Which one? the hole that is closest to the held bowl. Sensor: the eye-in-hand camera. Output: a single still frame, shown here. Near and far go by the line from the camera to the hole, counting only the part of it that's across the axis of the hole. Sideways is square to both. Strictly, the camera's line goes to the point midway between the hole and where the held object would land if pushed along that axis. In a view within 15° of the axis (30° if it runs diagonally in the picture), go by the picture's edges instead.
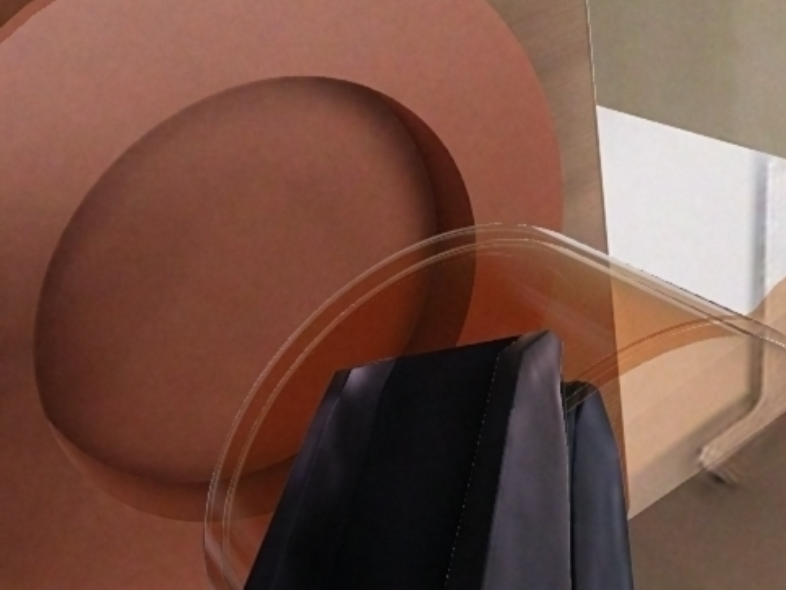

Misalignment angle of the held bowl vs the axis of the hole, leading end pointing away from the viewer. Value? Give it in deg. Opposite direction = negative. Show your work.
If it were straight, the held bowl would be seen about 50° from end-on
It's seen about 51° from end-on
Its back end leans 51 - 50 = 1° away from the viewer, so its leading end points toward the viewer
Answer: -1
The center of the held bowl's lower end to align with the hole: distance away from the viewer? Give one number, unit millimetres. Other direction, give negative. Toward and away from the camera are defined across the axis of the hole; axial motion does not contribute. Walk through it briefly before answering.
Leading end at (437, 455), hole at (285, 315)
Gap along the axis ≈ 34.7 mm
Pushed straight in, it lands at (329, 358)
Its miss has a component of 60.6 px away from the viewer
Scale that way ≈ 4.3 px/mm
Offset = 60.6 / 4.3 = 14.1 mm
Answer: -14.1
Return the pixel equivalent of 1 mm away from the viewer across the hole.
4.6
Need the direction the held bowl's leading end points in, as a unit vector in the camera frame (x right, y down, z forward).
[-0.56, -0.39, 0.73]
